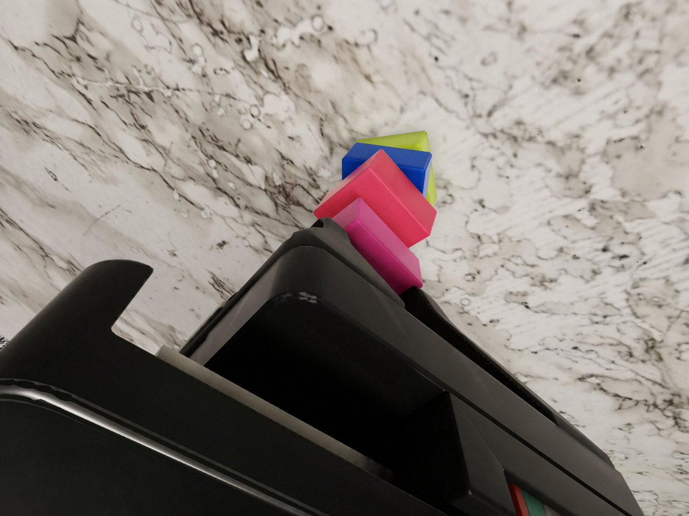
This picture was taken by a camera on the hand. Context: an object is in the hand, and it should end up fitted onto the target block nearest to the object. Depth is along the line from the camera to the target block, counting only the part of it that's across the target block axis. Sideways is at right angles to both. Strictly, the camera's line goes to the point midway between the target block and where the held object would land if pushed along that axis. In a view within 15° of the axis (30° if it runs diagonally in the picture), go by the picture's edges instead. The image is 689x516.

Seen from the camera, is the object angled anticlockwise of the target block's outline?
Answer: No
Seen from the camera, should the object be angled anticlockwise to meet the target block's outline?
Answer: Yes
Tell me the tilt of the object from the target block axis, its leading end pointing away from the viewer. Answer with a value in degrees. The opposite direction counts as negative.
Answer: 10
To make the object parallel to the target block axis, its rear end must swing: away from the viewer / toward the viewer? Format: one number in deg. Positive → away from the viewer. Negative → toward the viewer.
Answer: 10
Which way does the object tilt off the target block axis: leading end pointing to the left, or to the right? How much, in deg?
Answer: 13 degrees left
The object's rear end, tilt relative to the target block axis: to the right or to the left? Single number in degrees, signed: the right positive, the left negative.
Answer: 13
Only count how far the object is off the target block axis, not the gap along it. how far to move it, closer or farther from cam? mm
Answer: closer, 5 mm
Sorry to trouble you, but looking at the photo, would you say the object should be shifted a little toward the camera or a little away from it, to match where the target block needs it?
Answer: toward
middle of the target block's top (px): (369, 224)
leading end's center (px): (354, 255)
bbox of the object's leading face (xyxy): [290, 195, 419, 304]
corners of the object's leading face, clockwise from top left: (290, 250), (359, 195), (419, 259), (350, 304)
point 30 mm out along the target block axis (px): (340, 278)
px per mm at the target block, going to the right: 3.0
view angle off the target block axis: 36 degrees
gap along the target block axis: 12 mm
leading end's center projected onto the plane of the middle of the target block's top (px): (365, 235)
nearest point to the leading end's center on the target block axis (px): (358, 243)
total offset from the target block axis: 5 mm
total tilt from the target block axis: 16 degrees
